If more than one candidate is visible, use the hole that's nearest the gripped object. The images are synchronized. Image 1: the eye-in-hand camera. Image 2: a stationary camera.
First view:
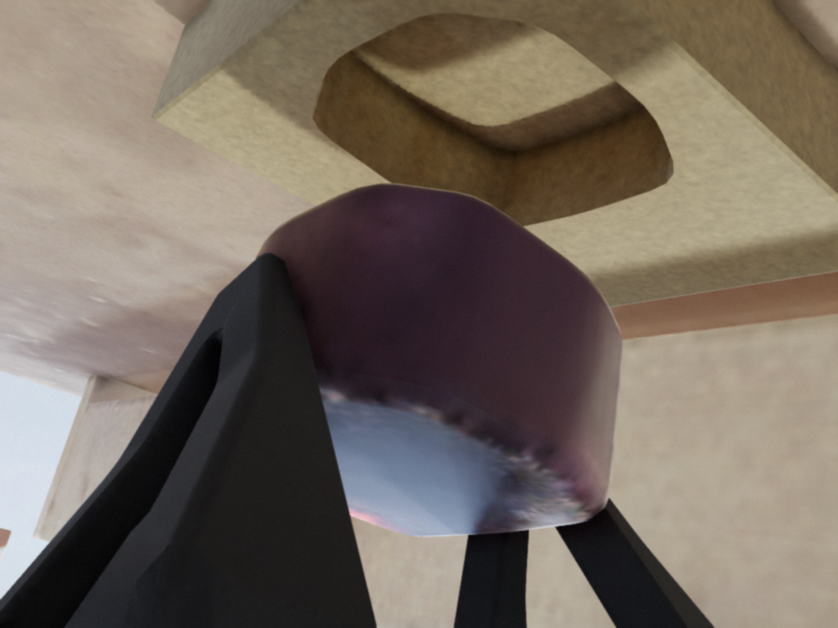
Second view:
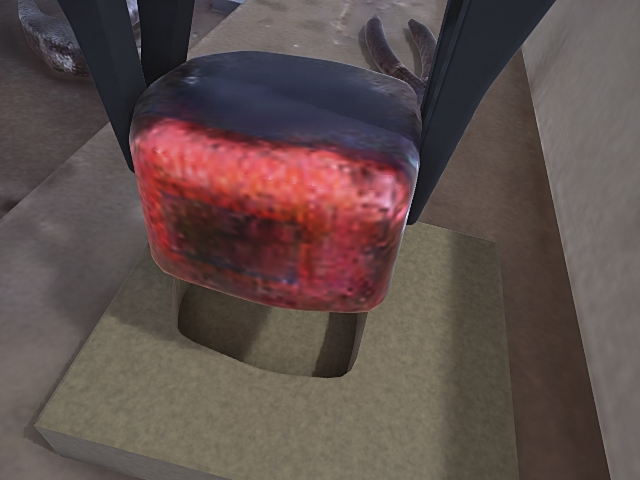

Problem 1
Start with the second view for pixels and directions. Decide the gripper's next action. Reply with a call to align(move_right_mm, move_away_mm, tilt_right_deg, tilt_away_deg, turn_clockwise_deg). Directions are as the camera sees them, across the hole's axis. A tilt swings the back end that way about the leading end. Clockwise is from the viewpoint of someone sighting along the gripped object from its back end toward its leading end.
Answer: align(0.8, 5.5, 5, -9, 0)
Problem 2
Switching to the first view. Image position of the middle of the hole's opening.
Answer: [485, 144]
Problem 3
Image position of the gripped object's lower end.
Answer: [432, 300]
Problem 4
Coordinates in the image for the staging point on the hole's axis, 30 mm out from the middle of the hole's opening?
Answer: [454, 284]
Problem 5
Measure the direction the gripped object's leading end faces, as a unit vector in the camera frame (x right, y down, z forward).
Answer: [0.20, -0.85, 0.48]
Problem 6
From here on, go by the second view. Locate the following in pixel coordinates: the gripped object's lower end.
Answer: [284, 227]
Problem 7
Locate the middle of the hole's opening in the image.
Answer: [278, 281]
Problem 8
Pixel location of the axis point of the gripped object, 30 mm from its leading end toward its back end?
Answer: [288, 122]
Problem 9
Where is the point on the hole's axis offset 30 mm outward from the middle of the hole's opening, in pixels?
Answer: [288, 219]
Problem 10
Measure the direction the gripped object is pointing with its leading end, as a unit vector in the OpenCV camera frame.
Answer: [-0.08, 0.77, 0.63]
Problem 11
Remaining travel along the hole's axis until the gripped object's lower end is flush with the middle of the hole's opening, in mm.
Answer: 32.4 mm
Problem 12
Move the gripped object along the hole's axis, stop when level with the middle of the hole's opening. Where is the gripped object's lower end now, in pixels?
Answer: [274, 295]
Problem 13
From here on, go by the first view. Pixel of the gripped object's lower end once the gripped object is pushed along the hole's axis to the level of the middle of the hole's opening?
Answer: [465, 152]
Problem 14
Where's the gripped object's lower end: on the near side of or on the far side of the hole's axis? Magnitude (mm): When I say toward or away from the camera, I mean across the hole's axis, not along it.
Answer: far side, 4.4 mm
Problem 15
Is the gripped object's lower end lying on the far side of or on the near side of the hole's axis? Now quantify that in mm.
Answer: far side, 4.4 mm
